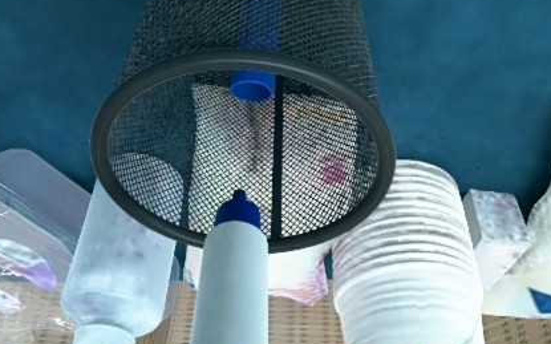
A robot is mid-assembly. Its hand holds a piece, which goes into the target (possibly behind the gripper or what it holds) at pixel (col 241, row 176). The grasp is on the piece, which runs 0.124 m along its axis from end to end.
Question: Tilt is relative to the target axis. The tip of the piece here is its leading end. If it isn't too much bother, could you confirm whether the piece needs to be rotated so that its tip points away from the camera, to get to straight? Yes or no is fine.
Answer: No
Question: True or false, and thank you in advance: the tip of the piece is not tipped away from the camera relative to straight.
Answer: False
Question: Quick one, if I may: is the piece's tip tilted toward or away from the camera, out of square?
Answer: Away
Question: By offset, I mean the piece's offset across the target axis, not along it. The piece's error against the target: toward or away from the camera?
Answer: Away
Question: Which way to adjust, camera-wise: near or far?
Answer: Near.
